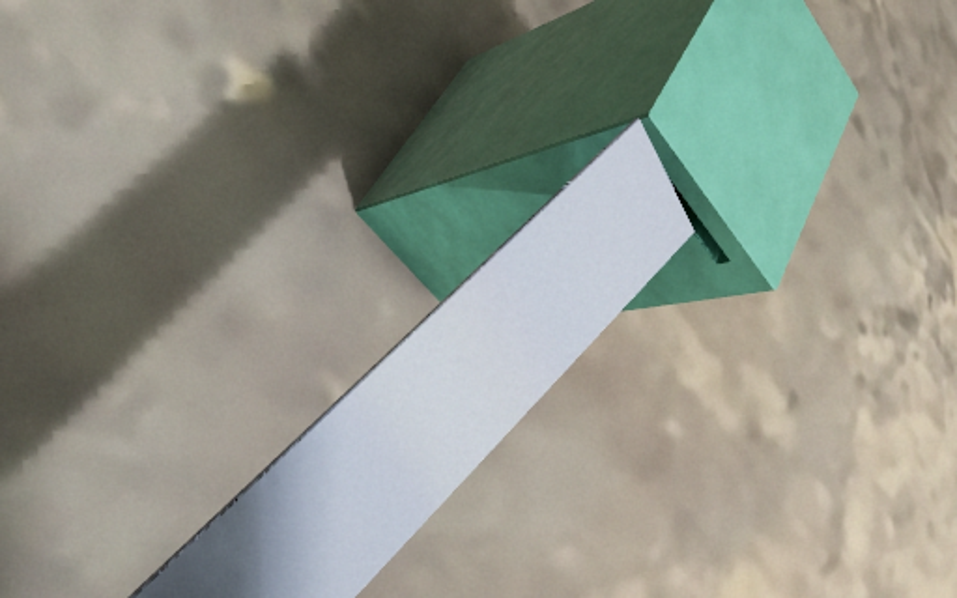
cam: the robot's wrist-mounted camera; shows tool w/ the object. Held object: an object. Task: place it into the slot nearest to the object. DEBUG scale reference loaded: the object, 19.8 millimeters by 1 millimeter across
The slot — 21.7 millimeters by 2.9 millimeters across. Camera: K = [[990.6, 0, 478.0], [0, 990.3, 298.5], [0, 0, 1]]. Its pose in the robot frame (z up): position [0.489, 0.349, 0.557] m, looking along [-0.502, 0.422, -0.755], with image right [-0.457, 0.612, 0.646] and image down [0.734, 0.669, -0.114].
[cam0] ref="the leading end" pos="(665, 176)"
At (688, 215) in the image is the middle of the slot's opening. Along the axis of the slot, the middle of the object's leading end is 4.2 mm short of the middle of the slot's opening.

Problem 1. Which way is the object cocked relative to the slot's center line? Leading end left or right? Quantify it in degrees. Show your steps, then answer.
Leading end at (665, 176)
50 mm back along its center line: (433, 411)
If it were straight, that would be at (512, 459)
The difference has a component of 94.2 px left
At about 8.28 px/mm, that's 94.2 / 8.28 = 11.4 mm
Its back end leans asin(11.4 / 50) = 13° that way, so its leading end points right
=> right, 13 deg
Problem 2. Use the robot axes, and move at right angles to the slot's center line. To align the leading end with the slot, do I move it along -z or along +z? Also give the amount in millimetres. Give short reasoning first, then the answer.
Move right ≈ 5.6 mm, along [0.00, 0.79, 0.61]
Move farther from the camera ≈ 10.4 mm, along [0.00, 0.61, -0.79]
z: 5.6 × 0.61 + 10.4 × -0.79 = -4.8 mm
=> -z, 4.8 mm
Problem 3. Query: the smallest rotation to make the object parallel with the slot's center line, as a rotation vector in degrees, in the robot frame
[0, -10, 9]
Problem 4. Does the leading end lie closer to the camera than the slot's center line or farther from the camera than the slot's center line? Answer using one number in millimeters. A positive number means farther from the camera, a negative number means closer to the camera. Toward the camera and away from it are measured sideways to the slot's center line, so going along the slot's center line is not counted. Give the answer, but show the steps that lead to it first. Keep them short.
Leading end at (665, 176), slot at (688, 215)
Gap along the axis ≈ 4.2 mm
Pushed straight in, it lands at (675, 157)
Its miss has a component of 46.4 px closer to the camera
Scale that way ≈ 4.47 px/mm
Offset = 46.4 / 4.47 = 10.4 mm
=> -10.4
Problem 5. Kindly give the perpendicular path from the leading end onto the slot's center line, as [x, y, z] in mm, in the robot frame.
[0.0, 10.8, -4.8]
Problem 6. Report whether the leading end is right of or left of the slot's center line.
left
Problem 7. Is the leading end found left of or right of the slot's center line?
left
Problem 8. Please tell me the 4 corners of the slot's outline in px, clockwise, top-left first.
(642, 166), (657, 162), (731, 262), (716, 264)
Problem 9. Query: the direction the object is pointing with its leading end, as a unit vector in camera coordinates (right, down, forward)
[0.65, -0.63, 0.43]
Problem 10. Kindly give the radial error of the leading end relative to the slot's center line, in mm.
11.8 mm
